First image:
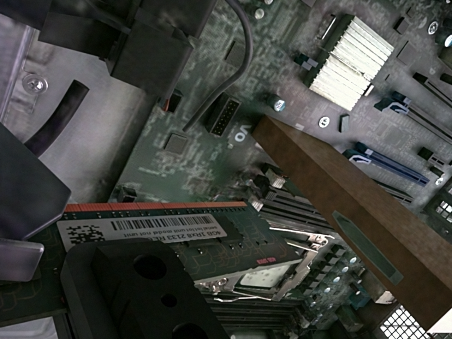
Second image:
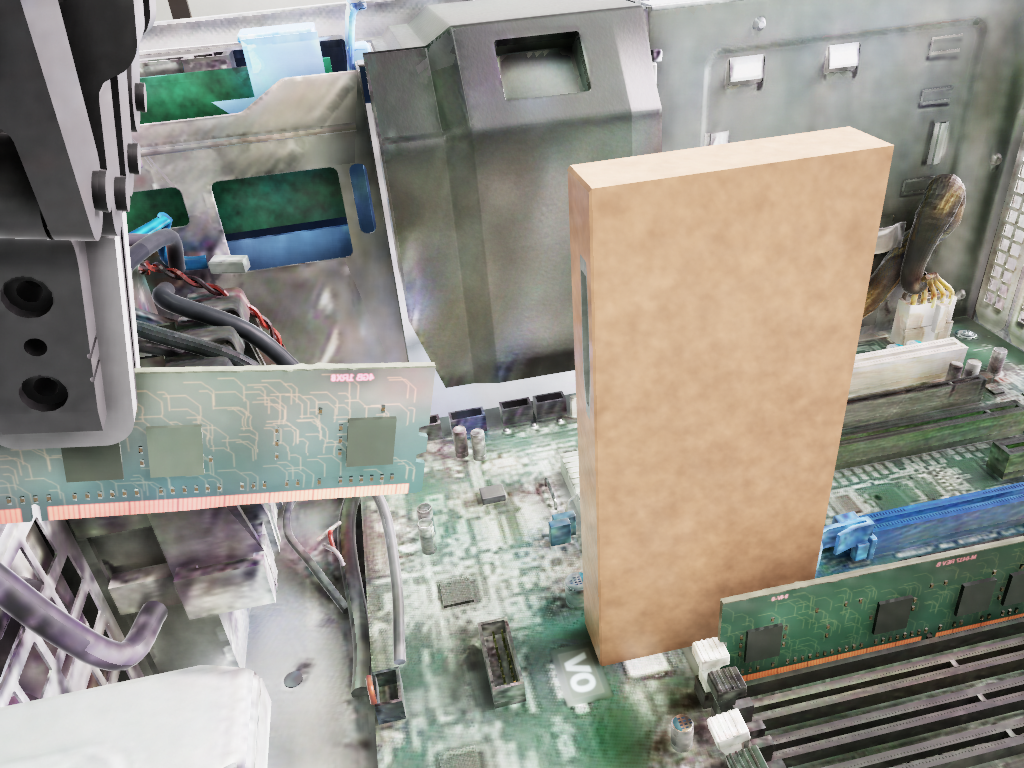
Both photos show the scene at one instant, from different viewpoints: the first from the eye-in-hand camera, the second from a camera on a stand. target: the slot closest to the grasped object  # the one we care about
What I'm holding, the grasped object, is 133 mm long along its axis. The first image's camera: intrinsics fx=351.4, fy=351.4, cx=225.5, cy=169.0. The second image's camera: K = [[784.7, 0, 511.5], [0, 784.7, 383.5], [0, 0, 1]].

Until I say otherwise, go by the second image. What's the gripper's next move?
Tilt the grasped object's back end 8 degrees down in the image and 12 degrees away from the camera, pivoting on its leading end. Move the grasped object 12 mm up in the image and 2 mm away from the camera. Then push it straight in.
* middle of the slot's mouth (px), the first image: (362, 243)
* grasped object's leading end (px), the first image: (272, 229)
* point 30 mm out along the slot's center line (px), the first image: (312, 231)
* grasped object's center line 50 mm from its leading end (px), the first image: (150, 242)
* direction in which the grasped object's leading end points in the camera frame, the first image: [0.74, 0.05, 0.67]
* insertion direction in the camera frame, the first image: [0.80, 0.25, 0.55]
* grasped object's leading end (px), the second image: (427, 430)
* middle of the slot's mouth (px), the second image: (585, 342)
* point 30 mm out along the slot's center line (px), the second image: (447, 365)
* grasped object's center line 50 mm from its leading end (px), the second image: (161, 442)
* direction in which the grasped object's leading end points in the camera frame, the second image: [0.94, -0.03, 0.33]
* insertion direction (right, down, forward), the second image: [0.98, -0.17, 0.13]
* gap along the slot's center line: 36 mm
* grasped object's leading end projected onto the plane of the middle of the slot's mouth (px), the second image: (598, 399)
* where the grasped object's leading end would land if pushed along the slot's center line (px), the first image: (335, 243)
